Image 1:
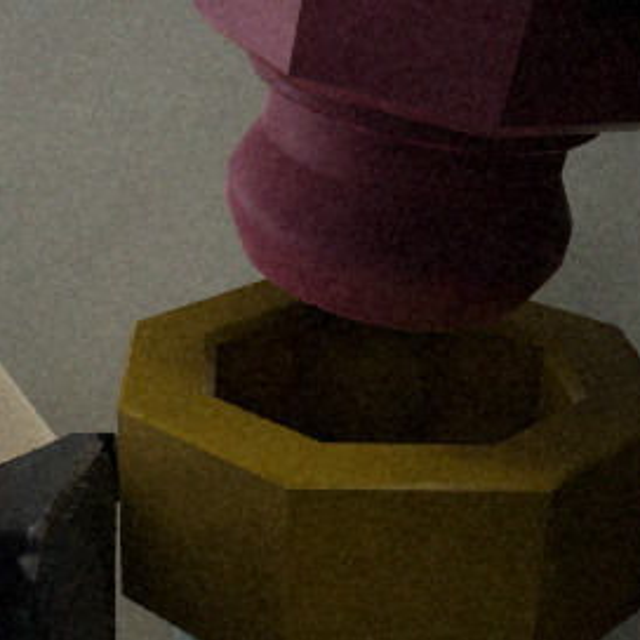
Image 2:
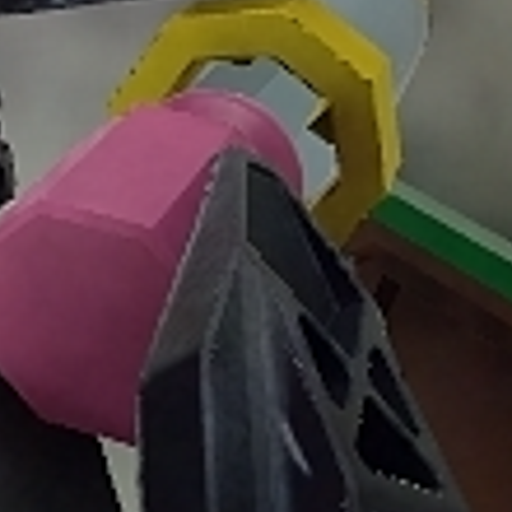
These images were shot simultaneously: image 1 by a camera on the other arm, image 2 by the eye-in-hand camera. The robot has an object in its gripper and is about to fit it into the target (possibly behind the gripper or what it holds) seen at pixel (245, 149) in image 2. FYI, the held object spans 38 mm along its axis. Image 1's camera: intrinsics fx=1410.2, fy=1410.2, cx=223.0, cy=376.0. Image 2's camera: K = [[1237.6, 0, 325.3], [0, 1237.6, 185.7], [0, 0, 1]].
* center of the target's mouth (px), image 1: [388, 362]
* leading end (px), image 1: [382, 262]
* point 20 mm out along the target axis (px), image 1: [405, 61]
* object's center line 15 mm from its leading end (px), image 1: [435, 37]
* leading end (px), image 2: [228, 160]
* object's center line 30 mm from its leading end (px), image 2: [124, 291]
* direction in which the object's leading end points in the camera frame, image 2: [0.29, -0.46, 0.84]
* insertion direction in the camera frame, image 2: [0.19, -0.32, 0.93]
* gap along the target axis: 7.1 mm
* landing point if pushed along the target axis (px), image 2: [243, 143]
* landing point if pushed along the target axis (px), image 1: [376, 363]

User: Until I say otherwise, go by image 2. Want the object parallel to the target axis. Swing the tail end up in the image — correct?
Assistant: yes

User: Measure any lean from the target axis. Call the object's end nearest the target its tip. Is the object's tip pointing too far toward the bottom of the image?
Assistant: No

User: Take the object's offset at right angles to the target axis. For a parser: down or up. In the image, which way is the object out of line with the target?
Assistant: up

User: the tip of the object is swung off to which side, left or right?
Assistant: right

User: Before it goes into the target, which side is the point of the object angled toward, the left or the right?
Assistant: It's angled toward the right.
